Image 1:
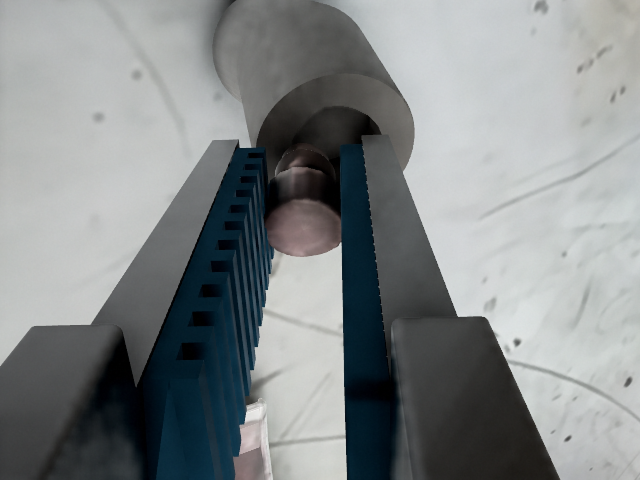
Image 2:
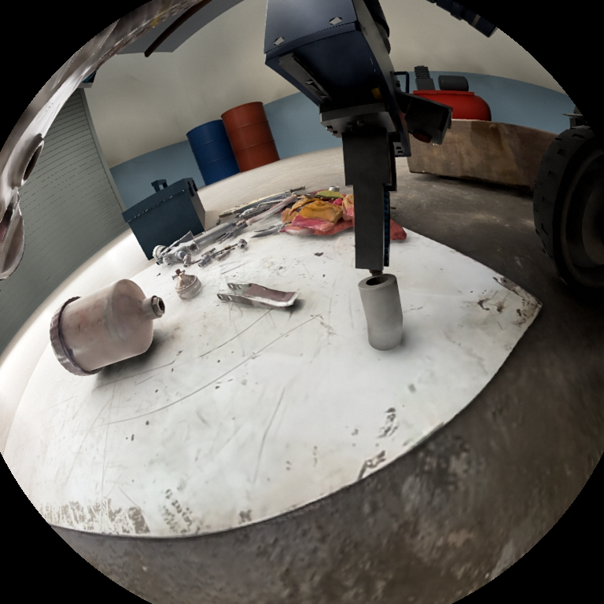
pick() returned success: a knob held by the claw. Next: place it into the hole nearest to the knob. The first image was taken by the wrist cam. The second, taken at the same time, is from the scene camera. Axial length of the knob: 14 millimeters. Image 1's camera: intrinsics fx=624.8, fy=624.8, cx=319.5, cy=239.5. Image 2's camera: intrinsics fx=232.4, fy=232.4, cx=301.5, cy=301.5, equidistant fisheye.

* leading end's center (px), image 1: [304, 162]
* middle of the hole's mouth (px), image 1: [336, 149]
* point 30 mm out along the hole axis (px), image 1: [391, 287]
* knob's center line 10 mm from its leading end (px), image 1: [302, 209]
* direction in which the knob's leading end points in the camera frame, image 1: [0.01, -0.72, 0.69]
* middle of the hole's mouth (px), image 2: [376, 280]
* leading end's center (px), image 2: [377, 274]
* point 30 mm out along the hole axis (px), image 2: [365, 233]
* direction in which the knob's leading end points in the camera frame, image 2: [0.29, 0.95, 0.10]
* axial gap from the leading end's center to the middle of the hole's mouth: 2 mm
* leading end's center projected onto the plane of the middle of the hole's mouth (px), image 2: [378, 277]
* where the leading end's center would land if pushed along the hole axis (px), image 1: [302, 154]
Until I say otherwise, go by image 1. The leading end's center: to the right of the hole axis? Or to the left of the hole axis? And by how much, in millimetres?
5 mm left
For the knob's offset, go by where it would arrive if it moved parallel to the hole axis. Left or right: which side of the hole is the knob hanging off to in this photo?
left
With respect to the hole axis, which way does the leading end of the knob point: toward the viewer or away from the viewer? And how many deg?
2.9° toward
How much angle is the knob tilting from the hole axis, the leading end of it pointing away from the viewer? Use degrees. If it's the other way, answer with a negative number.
-2.9
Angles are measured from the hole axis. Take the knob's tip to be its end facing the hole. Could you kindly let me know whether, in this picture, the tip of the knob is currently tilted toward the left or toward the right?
The tip is tilted toward the right.
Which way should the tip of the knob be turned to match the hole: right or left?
Left
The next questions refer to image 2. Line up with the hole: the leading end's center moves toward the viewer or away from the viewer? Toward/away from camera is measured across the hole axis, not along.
toward
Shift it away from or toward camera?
Toward
